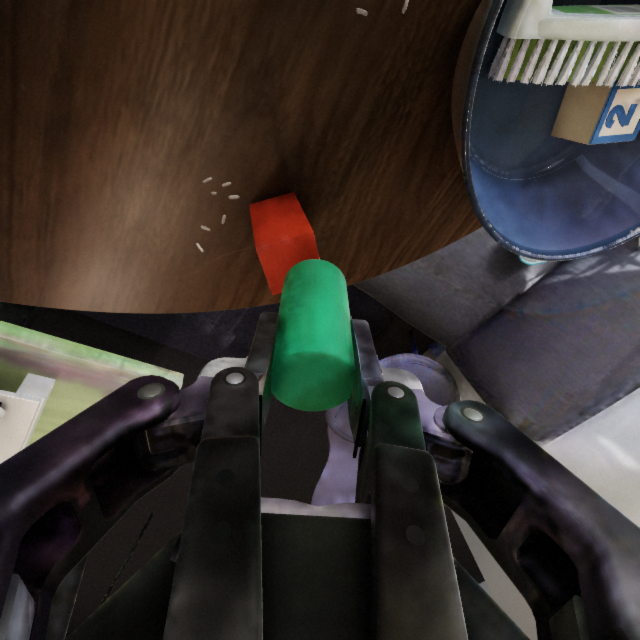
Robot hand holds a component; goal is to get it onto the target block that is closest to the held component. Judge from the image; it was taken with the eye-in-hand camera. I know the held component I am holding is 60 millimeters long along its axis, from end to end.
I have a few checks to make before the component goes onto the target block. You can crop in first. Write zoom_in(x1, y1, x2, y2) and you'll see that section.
zoom_in(220, 190, 470, 440)
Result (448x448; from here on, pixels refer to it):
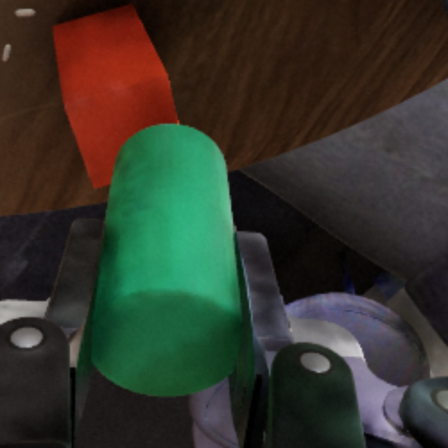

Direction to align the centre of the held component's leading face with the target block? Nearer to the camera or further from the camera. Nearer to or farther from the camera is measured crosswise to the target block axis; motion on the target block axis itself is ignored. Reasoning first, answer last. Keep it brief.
Leading end at (170, 172), target block at (128, 134)
Gap along the axis ≈ 18.6 mm
Pushed straight on, it lands at (157, 138)
Its miss has a component of 12.6 px further from the camera
Scale that way ≈ 3.16 px/mm
Offset = 12.6 / 3.16 = 4.0 mm
Final answer: nearer

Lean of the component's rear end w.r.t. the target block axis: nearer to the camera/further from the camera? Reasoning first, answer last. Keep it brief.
If it were straight, the component would be seen about 34° from end-on
It's seen about 31° from end-on
Its rear end leans 34 - 31 = 3° nearer to the camera, so its leading end points further from the camera
Final answer: nearer
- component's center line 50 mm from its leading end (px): (166, 306)
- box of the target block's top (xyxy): [61, 72, 188, 190]
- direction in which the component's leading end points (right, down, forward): [0.00, -0.60, 0.80]
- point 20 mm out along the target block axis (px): (140, 172)
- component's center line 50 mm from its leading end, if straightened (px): (220, 305)
